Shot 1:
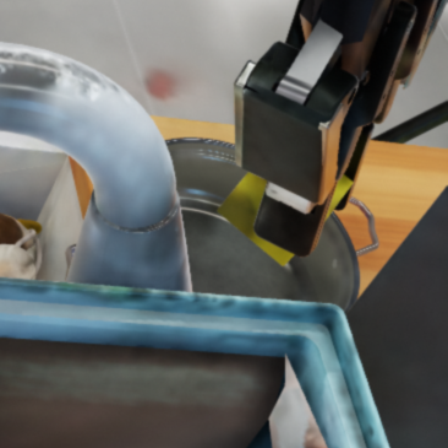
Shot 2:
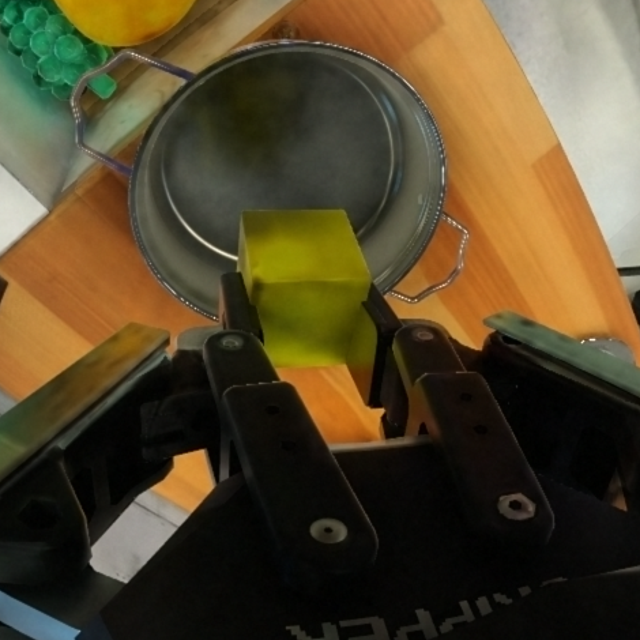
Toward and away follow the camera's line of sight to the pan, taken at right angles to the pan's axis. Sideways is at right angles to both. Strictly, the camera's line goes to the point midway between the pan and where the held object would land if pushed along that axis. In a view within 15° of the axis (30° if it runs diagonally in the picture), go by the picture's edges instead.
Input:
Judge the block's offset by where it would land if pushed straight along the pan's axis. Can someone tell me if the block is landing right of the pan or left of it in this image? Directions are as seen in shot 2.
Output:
It's landing left of it.
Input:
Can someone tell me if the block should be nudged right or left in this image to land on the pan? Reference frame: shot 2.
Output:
It should be nudged right.
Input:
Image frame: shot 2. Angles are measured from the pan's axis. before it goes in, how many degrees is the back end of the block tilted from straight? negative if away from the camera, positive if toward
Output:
-7°
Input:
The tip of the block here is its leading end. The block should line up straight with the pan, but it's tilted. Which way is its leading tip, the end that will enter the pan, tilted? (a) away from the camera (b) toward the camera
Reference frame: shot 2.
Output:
b
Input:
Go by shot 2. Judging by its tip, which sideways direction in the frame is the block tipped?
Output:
Right
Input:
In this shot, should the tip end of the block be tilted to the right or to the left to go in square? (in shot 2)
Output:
It should be tilted to the left.
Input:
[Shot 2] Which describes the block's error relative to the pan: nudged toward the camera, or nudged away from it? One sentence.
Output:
It's nudged away from the camera.
